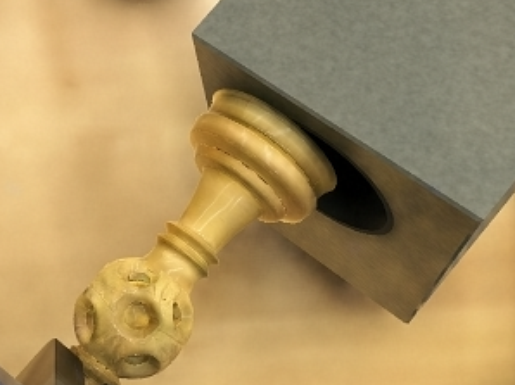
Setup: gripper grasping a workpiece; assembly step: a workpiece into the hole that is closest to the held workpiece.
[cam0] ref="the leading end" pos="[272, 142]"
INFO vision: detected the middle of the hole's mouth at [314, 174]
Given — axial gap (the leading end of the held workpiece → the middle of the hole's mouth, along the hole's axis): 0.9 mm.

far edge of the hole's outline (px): [295, 192]
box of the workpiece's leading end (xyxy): [212, 88, 336, 192]
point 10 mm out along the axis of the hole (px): [281, 213]
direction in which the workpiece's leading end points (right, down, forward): [0.63, -0.77, 0.10]
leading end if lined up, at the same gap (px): [311, 178]
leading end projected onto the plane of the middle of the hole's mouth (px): [276, 138]
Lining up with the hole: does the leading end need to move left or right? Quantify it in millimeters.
right, 10.0 mm
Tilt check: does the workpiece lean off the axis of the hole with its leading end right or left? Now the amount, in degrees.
left, 1°
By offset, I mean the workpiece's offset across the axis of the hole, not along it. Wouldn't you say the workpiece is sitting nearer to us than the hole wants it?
Yes
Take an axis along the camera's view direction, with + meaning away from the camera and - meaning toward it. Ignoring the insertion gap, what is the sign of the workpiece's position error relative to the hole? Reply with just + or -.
-
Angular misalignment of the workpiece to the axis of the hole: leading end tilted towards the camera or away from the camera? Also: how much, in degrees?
away, 1°
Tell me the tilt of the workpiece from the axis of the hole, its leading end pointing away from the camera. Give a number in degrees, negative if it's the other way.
+1
